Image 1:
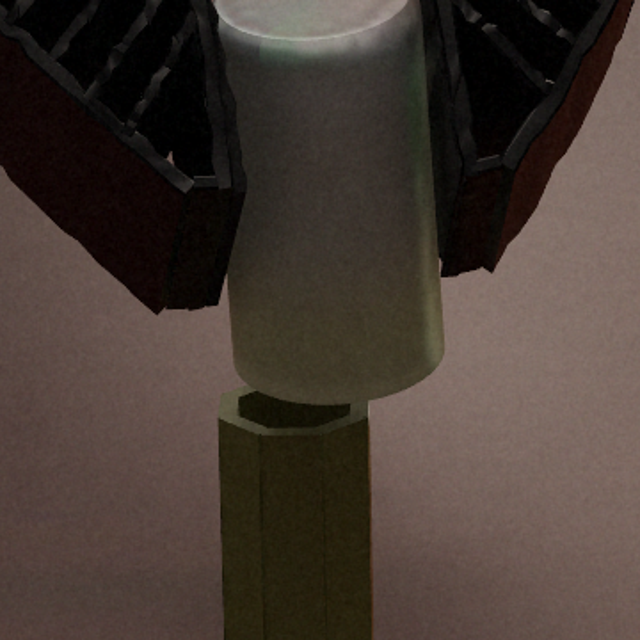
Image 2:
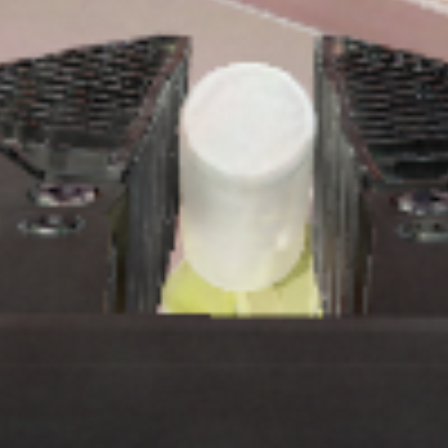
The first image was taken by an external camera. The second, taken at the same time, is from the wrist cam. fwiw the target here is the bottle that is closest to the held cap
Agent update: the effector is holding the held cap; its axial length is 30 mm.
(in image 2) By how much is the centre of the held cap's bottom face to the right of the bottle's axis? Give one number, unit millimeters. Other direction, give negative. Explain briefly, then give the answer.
Leading end at (244, 232), bottle at (271, 244)
Gap along the axis ≈ 4.2 mm
Pushed straight on, it lands at (245, 242)
Its miss has a component of 25.4 px left
Scale that way ≈ 7.47 px/mm
Offset = 25.4 / 7.47 = 3.4 mm
Answer: -3.4
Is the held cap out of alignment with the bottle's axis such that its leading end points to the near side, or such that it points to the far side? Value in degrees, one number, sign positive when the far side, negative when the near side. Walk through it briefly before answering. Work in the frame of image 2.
If it were straight, the held cap would be seen about 19° from end-on
It's seen about 25° from end-on
Its upper end leans 25 - 19 = 6° to the far side, so its leading end points to the near side
Answer: -6
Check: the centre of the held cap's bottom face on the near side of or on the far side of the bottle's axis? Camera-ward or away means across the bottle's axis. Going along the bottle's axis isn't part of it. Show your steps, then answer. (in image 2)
Image 2: leading end at (244, 232), bottle at (271, 244)
Image 1: leading end at (338, 352), bottle at (294, 406)
Let g be the gap along the axis, d the offset away from image 2's camera, and s the offset to the right in image 2
s ≈ -3.4 mm
In image 2 it looks 2.0 mm out along the axis: 0.32 g + 0.95 d + 0.03 s = 2.0
In image 1 it looks 4.0 mm out along the axis: 0.92 g - 0.36 d - 0.12 s = 4.0
Solving: g = 4.2 mm, d = 0.8 mm
Answer: Far side
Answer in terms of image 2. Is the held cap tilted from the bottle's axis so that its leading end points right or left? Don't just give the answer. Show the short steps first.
Leading end at (244, 232)
30 mm back along its center line: (247, 117)
If it were straight, that would be at (229, 143)
The difference has a component of 21.6 px right
At about 8.84 px/mm, that's 21.6 / 8.84 = 2.4 mm
Its upper end leans asin(2.4 / 30) = 5° that way, so its leading end points left
Answer: Left
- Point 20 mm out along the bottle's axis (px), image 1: (288, 160)
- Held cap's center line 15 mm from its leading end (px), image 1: (326, 178)
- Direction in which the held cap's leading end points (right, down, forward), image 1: [0.08, 0.86, 0.51]
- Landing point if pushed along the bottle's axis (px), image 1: (339, 403)
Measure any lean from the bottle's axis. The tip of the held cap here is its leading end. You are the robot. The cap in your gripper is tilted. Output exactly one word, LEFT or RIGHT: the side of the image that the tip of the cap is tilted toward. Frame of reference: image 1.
RIGHT
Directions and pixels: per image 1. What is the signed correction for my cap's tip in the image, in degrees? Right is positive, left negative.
-3°
